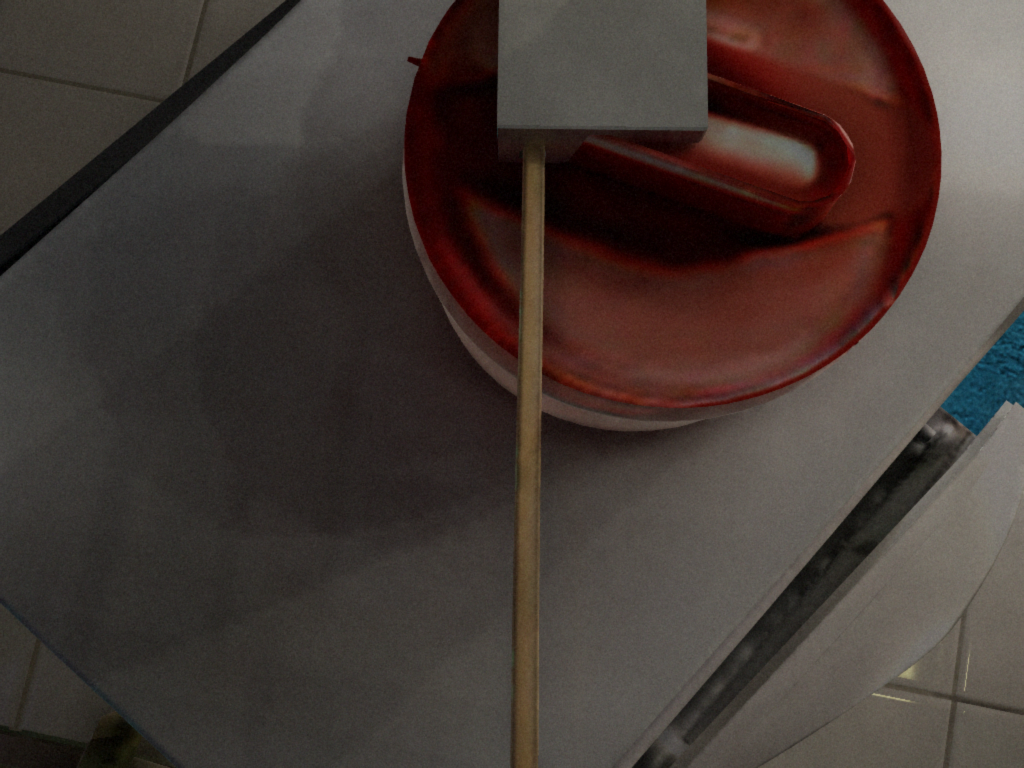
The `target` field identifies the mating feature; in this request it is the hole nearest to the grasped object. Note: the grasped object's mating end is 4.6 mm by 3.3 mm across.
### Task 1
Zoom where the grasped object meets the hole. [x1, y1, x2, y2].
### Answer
[440, 60, 640, 260]
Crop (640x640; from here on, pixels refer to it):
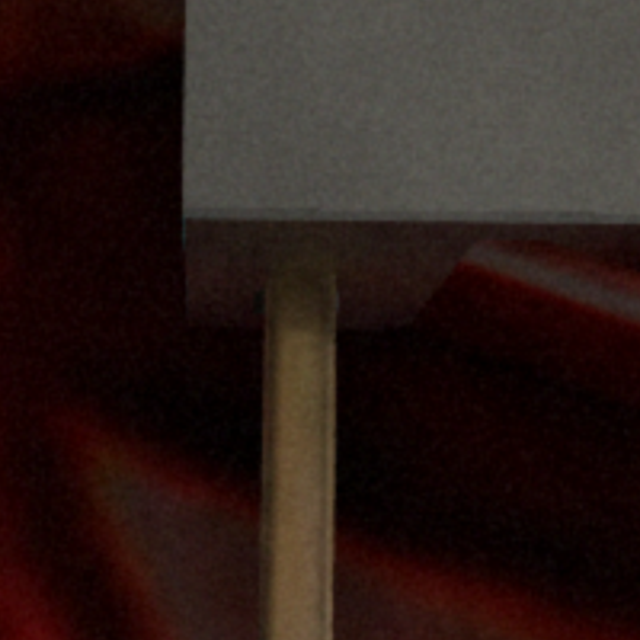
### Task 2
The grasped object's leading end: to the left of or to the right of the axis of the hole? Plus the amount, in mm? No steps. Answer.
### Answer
right, 0.3 mm
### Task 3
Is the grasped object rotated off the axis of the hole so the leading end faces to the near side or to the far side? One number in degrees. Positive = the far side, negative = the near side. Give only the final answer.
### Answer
8
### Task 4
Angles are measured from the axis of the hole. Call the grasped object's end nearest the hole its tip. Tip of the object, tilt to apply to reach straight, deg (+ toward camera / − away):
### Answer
8°
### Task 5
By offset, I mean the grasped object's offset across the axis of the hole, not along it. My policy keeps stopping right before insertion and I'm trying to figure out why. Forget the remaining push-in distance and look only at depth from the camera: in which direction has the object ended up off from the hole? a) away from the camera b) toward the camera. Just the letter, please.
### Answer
b
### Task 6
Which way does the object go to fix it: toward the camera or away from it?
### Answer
Away from the camera, 6.3 mm.
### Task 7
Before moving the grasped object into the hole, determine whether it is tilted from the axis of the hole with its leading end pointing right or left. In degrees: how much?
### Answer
0°
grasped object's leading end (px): (301, 282)
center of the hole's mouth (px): (295, 301)
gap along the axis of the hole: 1.2 mm
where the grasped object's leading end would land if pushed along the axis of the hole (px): (301, 264)
